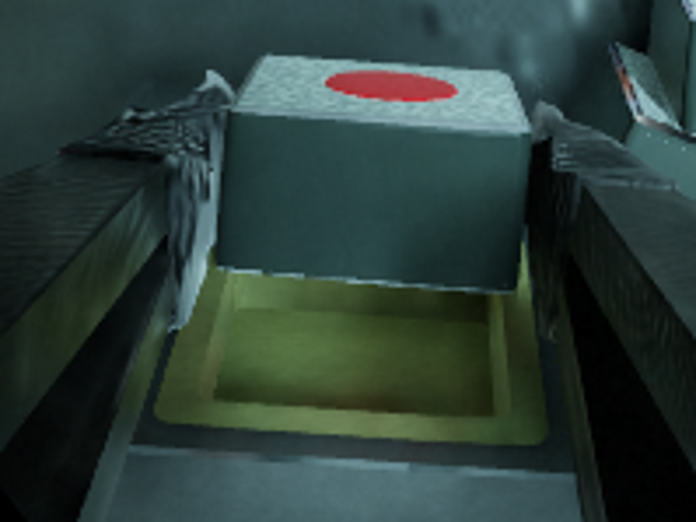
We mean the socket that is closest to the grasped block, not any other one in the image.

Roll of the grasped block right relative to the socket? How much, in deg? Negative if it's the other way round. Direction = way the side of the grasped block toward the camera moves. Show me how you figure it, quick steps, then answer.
Across its leading end, its midline runs from (230, 231) to (508, 254)
Matched to the socket, that would run from (230, 231) to (508, 254)
So it's rolled about 0°
Answer: 0
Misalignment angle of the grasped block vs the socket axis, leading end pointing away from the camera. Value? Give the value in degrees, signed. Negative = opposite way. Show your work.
If it were straight, the grasped block would be seen about 58° from end-on
It's seen about 73° from end-on
Its back end leans 73 - 58 = 15° away from the camera, so its leading end points towards the camera
Answer: -15
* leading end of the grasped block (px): (370, 243)
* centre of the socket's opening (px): (363, 315)
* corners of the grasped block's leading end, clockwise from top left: (247, 196), (496, 217), (524, 302), (209, 276)
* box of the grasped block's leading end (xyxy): [209, 196, 524, 302]
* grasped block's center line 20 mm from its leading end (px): (383, 98)
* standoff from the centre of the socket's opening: 12.7 mm
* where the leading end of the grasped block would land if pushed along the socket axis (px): (363, 323)
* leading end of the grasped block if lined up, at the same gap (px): (369, 236)
